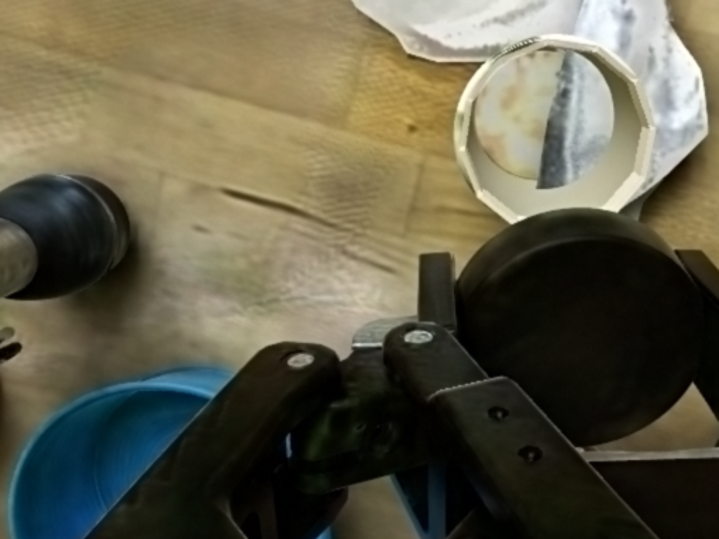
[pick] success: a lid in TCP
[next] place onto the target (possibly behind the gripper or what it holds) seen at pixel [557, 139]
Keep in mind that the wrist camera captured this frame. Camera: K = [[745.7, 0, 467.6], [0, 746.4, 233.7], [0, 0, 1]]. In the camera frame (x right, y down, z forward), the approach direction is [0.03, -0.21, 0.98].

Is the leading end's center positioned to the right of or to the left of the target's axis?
Right

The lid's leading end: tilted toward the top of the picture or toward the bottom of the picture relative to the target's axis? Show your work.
Leading end at [568, 315]
10 mm back along its center line: [578, 342]
If it were straight, that would be at [573, 331]
The difference has a component of 11.6 px toward the bottom of the picture
At about 4.78 px/mm, that's 11.6 / 4.78 = 2.4 mm
Its tail end leans asin(2.4 / 10) = 14° that way, so its leading end points toward the top of the picture
=> Up

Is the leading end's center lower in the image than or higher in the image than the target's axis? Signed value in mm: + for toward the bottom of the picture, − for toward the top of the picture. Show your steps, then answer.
Leading end at [568, 315], target at [557, 139]
Gap along the axis ≈ 20.6 mm
Pushed straight on, it lands at [560, 287]
Its miss has a component of 147.9 px toward the bottom of the picture
Scale that way ≈ 4.22 px/mm
Offset = 147.9 / 4.22 = 35.0 mm
=> 35.0

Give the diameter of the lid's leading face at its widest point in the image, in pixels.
242 px

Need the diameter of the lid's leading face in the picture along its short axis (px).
199 px

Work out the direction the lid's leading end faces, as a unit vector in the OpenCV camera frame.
[-0.07, -0.44, 0.90]

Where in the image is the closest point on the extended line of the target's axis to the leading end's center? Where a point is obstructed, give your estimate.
[565, 148]
